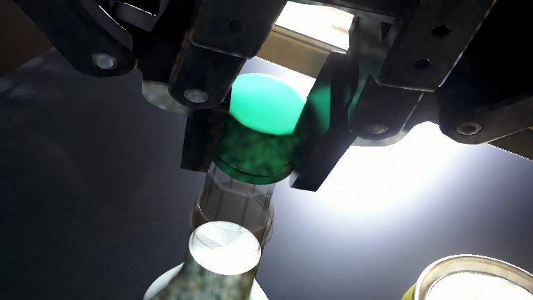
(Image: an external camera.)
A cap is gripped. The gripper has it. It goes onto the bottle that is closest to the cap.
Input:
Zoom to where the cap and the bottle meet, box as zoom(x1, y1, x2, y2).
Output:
zoom(140, 60, 340, 260)
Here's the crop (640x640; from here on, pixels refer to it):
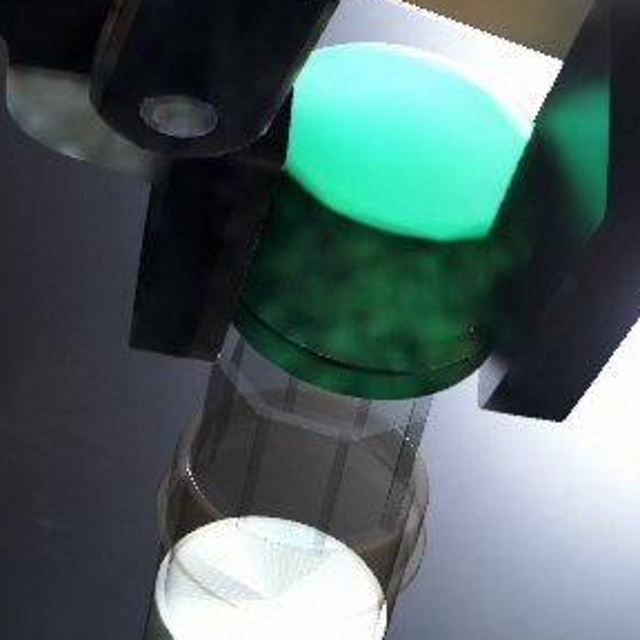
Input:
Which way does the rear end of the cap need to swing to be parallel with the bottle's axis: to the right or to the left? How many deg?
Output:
left, 3°
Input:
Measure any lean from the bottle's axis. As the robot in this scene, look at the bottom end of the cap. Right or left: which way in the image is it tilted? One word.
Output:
left
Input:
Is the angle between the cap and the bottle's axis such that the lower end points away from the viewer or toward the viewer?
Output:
away
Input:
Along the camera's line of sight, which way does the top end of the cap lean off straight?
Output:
Toward the camera
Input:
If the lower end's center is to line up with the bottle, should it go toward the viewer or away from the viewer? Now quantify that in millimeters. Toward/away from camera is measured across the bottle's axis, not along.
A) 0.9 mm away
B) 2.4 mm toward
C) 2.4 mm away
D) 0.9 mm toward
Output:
C
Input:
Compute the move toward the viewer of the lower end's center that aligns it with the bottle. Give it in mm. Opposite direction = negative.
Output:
-2.4
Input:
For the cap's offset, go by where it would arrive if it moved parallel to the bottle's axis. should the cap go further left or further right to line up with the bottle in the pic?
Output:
further left
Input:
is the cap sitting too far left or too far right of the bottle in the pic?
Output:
too far right
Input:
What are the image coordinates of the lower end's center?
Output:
[359, 290]
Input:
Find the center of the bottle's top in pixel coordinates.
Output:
[331, 362]
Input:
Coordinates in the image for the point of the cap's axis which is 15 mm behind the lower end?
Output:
[399, 161]
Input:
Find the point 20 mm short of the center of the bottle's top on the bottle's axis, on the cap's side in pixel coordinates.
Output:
[374, 179]
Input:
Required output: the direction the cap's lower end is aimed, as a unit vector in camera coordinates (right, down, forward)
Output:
[-0.23, 0.69, 0.68]
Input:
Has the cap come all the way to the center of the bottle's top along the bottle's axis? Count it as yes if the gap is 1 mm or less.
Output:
no
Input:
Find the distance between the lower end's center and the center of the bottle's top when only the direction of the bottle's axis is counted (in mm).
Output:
10.1 mm
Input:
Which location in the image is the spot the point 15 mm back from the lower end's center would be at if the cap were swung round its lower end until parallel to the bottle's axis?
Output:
[394, 145]
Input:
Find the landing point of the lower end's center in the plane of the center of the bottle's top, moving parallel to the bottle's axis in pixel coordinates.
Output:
[337, 381]
